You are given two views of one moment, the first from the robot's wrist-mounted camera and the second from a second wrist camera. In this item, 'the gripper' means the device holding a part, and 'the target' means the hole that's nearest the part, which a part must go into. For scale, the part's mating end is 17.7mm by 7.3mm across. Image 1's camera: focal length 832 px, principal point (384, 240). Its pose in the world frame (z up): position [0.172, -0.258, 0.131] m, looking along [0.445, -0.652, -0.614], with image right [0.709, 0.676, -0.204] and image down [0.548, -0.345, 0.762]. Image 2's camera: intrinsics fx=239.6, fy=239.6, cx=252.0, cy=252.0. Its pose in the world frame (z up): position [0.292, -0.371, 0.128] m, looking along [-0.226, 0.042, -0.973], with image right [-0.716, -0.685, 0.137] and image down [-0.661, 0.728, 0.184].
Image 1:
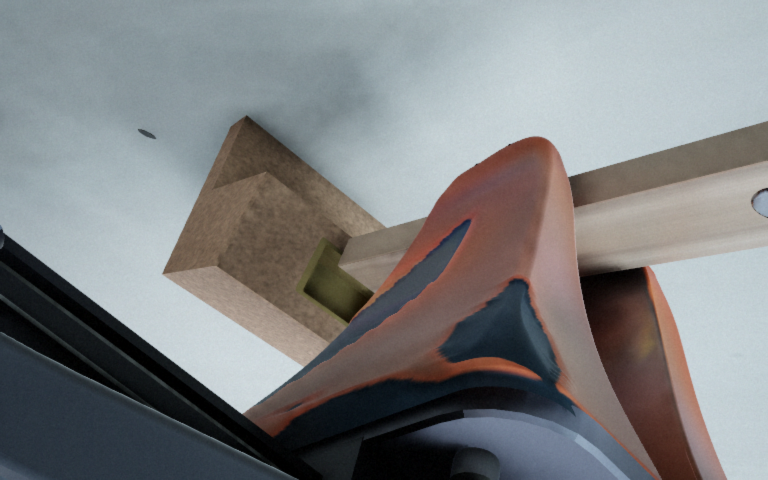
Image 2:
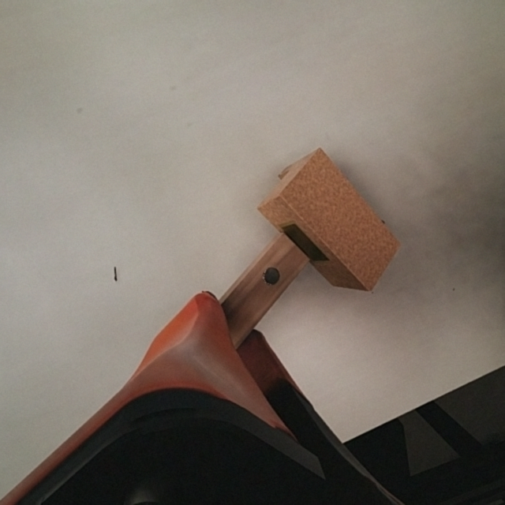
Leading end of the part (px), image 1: (371, 273)
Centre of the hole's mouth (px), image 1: (351, 294)
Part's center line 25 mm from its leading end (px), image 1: (449, 256)
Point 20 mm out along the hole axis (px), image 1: (408, 290)
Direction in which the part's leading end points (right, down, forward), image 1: [-0.63, 0.17, 0.76]
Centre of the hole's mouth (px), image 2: (305, 243)
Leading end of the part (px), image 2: (293, 245)
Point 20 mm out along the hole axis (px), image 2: (277, 279)
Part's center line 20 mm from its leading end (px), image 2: (265, 279)
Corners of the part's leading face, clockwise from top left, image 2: (277, 232), (283, 231), (310, 259), (302, 258)
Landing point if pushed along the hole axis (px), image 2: (296, 242)
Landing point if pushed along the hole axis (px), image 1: (366, 274)
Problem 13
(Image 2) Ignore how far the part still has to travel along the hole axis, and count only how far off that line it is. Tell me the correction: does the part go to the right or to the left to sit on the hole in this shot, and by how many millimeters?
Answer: To the right, 3 millimeters
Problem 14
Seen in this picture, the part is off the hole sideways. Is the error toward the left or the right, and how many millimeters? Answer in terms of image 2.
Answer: Toward the left, 3 mm
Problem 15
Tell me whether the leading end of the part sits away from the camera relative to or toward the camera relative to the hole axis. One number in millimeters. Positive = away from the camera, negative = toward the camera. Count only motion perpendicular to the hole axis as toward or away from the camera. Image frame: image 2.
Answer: 5
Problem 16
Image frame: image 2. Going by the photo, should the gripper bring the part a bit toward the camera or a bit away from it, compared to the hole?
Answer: A bit toward the camera, 5 mm.
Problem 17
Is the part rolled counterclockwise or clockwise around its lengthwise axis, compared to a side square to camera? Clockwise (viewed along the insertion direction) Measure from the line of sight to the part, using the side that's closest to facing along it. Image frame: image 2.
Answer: Clockwise
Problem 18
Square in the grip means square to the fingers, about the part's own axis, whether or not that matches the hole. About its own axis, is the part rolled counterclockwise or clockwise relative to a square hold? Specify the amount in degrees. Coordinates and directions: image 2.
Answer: Counterclockwise, 6°
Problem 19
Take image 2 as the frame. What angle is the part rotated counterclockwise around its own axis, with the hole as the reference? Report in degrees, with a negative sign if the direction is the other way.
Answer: 0
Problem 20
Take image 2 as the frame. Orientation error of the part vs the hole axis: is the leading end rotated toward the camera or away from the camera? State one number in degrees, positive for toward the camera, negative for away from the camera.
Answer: 5
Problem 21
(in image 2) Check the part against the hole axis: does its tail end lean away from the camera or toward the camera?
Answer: Away
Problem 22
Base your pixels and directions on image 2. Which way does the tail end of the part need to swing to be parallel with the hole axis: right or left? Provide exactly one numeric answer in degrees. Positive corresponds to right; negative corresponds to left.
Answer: 2
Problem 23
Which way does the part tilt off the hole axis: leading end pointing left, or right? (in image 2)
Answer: Right
